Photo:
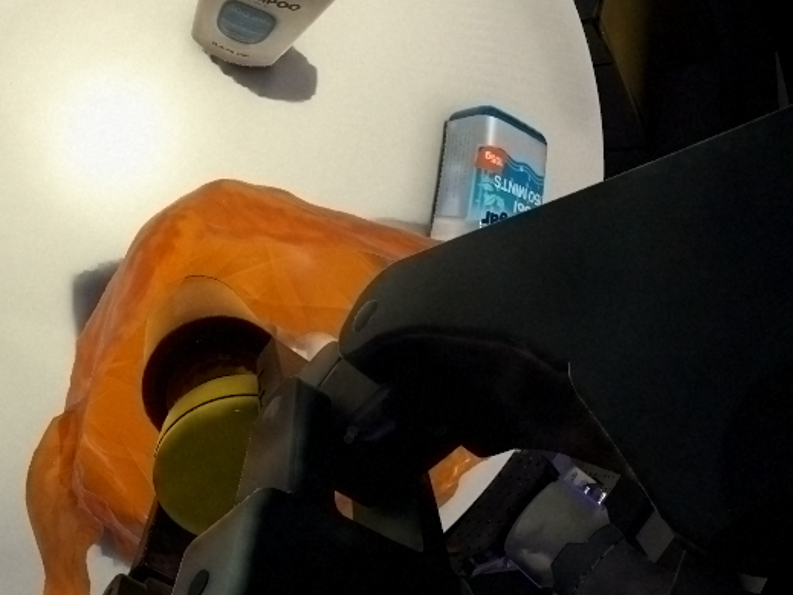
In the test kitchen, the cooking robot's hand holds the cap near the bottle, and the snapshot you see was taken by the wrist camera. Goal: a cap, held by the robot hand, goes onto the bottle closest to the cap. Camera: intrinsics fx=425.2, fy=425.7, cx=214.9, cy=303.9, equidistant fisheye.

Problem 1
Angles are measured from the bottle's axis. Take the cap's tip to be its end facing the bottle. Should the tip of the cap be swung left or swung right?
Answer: It should be swung left.

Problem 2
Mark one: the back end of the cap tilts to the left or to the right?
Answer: left

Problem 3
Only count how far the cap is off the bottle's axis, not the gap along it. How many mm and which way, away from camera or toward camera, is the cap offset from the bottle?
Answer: 2.0 mm toward the camera.

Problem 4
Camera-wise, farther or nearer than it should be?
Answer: Nearer
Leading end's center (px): [241, 448]
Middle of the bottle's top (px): [231, 428]
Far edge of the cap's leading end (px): [261, 505]
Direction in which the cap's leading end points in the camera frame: [0.00, -0.25, 0.97]
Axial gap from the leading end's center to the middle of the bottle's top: 13.6 mm
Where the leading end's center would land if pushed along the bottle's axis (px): [231, 421]
